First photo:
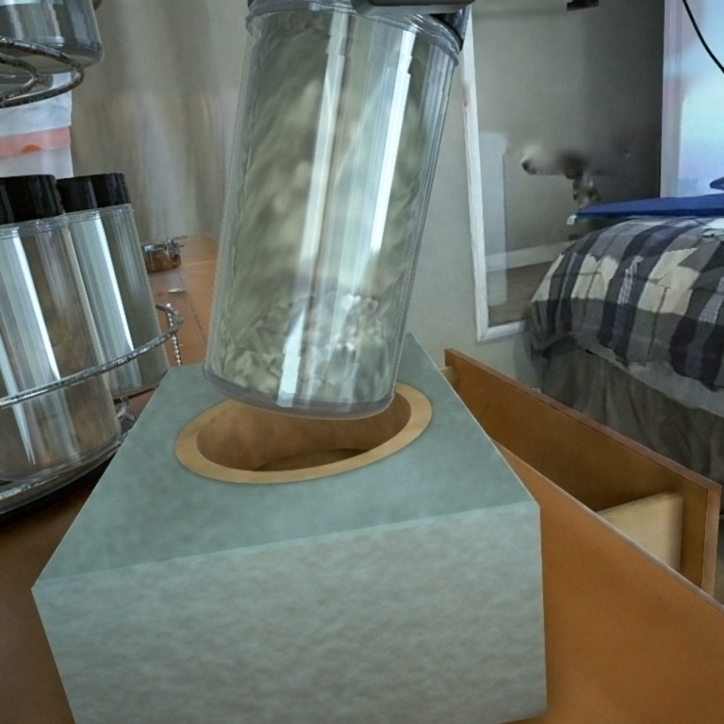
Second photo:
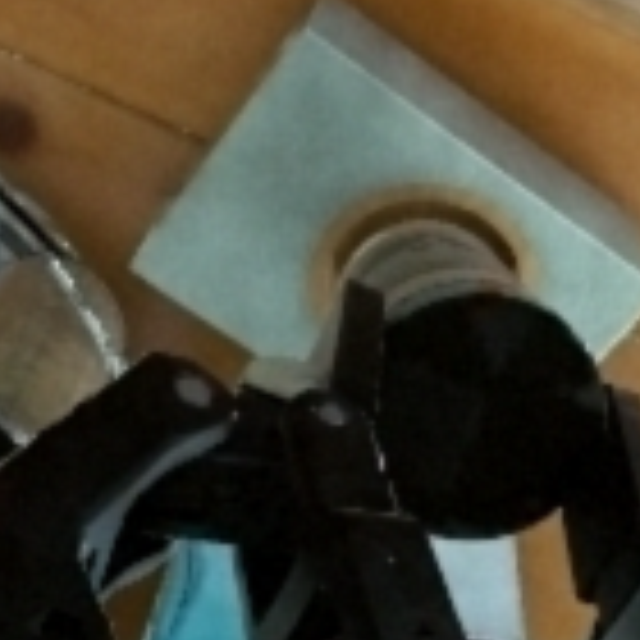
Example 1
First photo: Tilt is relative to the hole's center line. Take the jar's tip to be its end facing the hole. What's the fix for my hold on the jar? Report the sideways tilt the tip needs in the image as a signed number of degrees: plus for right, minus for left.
17°

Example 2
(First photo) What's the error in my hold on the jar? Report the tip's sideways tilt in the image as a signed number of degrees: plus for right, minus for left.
-17°

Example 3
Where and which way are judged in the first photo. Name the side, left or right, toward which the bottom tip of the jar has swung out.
left

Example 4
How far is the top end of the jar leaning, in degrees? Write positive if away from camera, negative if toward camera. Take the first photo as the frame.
+4°
